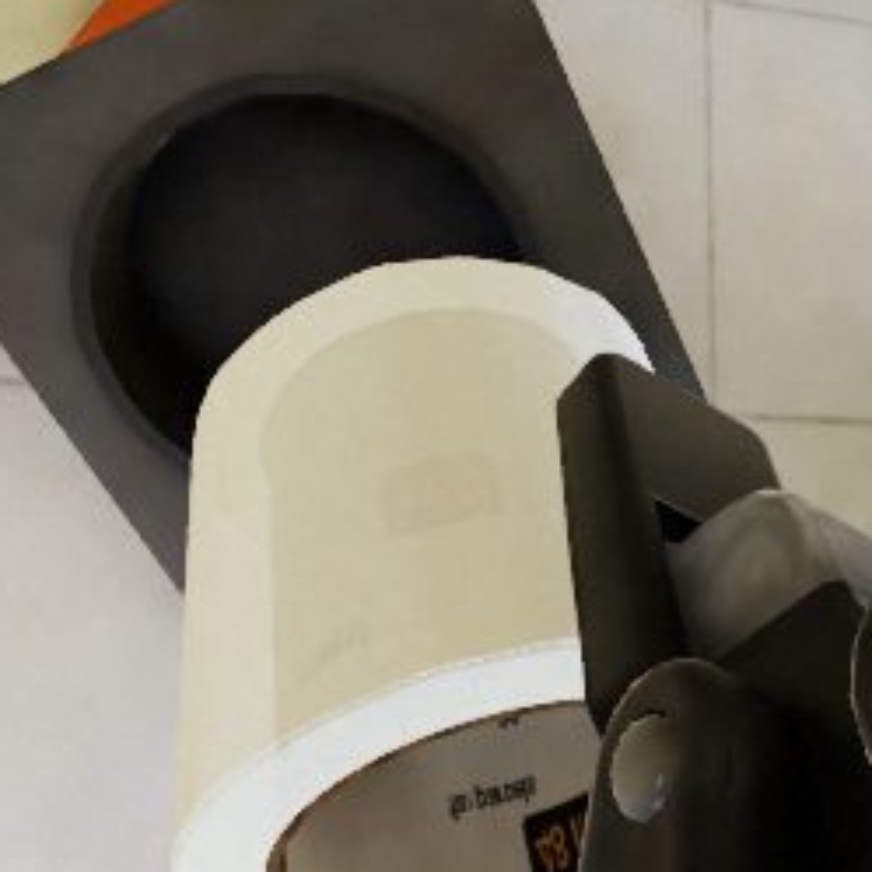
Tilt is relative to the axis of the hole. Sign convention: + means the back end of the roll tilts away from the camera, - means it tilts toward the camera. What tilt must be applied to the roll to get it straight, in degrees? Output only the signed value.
-15.2
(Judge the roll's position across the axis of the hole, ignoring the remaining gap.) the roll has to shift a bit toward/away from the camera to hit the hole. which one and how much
toward, 7 mm
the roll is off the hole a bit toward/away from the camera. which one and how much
away, 7 mm
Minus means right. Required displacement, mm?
19 mm
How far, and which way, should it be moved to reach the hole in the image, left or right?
19 mm left
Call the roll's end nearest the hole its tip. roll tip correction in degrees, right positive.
13.7
